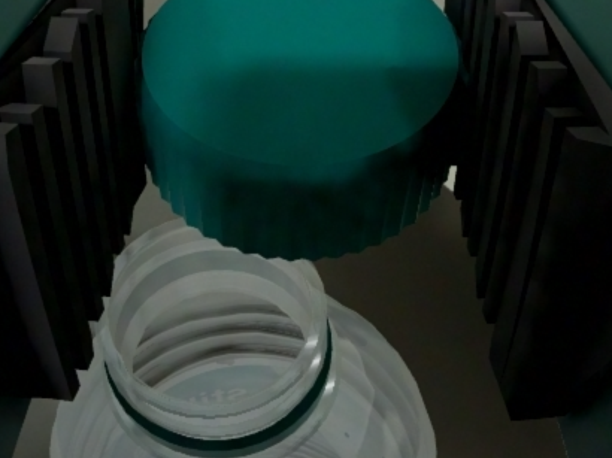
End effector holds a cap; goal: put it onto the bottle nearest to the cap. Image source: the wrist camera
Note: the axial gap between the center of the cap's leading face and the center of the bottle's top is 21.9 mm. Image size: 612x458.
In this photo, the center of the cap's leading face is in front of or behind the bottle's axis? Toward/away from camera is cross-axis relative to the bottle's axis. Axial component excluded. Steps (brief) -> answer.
Lower end at (299, 130), bottle at (208, 306)
Gap along the axis ≈ 21.9 mm
Pushed straight on, it lands at (298, 239)
Its miss has a component of 58.8 px away from the viewer
Scale that way ≈ 7.1 px/mm
Offset = 58.8 / 7.1 = 8.3 mm
=> behind
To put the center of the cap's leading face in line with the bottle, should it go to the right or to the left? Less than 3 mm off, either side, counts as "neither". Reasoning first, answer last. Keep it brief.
Lower end at (299, 130), bottle at (208, 306)
Gap along the axis ≈ 21.9 mm
Pushed straight on, it lands at (298, 239)
Its miss has a component of 96.0 px to the right
Scale that way ≈ 8.28 px/mm
Offset = 96.0 / 8.28 = 11.6 mm
=> left
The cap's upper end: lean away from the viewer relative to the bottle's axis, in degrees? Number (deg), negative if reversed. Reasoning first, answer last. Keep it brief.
If it were straight, the cap would be seen about 39° from end-on
It's seen about 42° from end-on
Its upper end leans 42 - 39 = 3° away from the viewer, so its lower end points toward the viewer
=> 3
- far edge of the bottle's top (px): (204, 208)
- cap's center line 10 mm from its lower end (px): (300, 58)
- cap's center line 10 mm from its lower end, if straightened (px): (299, 62)
